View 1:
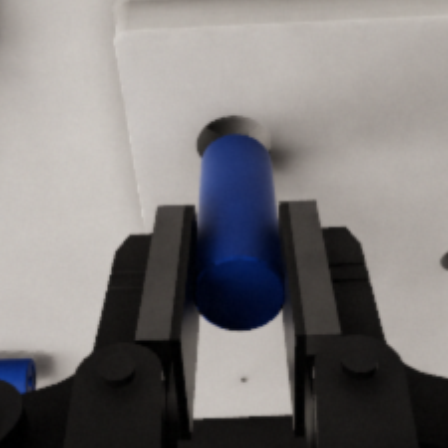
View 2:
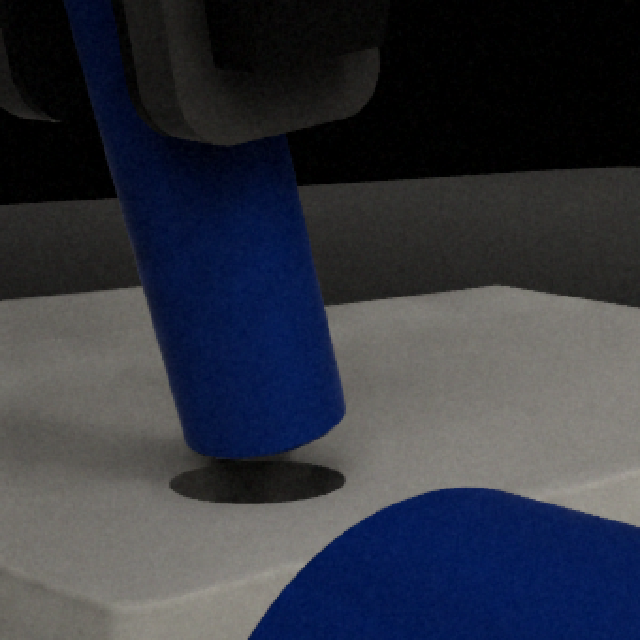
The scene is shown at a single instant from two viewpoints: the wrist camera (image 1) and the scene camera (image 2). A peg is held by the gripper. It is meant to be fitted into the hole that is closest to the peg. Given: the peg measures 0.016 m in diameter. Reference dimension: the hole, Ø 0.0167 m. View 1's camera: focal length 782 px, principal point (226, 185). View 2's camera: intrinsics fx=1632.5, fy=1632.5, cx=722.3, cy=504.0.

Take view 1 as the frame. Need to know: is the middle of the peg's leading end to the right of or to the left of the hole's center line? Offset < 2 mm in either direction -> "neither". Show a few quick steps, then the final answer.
Leading end at (236, 165), hole at (233, 145)
Gap along the axis ≈ 5.3 mm
Pushed straight in, it lands at (235, 150)
Its miss has a component of 1.4 px right
Scale that way ≈ 4.34 px/mm
Offset = 1.4 / 4.34 = 0.3 mm
So: neither

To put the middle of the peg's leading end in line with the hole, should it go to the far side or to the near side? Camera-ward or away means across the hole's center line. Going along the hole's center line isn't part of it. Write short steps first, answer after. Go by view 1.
View 1: leading end at (236, 165), hole at (233, 145)
View 2: leading end at (267, 426), hole at (258, 480)
Let g be the gap along the axis, d the offset away from view 1's camera, and s the offset to the right in view 1
s ≈ 0.3 mm
In view 1 it looks 4.6 mm out along the axis: 0.64 g + 0.76 d = 4.6
In view 2 it looks 5.4 mm out along the axis: 0.97 g + 0.16 d + 0.2 s = 5.4
Solving: g = 5.2 mm, d = 1.6 mm
So: near side

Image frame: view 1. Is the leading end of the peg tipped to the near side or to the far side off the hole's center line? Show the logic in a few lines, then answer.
Leading end at (236, 165)
30 mm back along its center line: (238, 236)
If it were straight, that would be at (241, 266)
The difference has a component of 25.9 px to the near side
At about 3.44 px/mm, that's 25.9 / 3.44 = 7.5 mm
Its rear end leans asin(7.5 / 30) = 14° that way, so its leading end points to the far side
So: far side

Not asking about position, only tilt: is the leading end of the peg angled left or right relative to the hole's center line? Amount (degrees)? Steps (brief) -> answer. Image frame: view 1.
Leading end at (236, 165)
30 mm back along its center line: (238, 236)
If it were straight, that would be at (241, 266)
The difference has a component of 1.8 px left
At about 5.12 px/mm, that's 1.8 / 5.12 = 0.4 mm
Its rear end leans asin(0.4 / 30) = 1° that way, so its leading end points right
So: right, 1°
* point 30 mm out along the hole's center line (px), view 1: (238, 241)
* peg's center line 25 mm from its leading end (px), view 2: (207, 184)
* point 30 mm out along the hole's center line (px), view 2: (248, 177)
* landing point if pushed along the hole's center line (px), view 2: (269, 477)
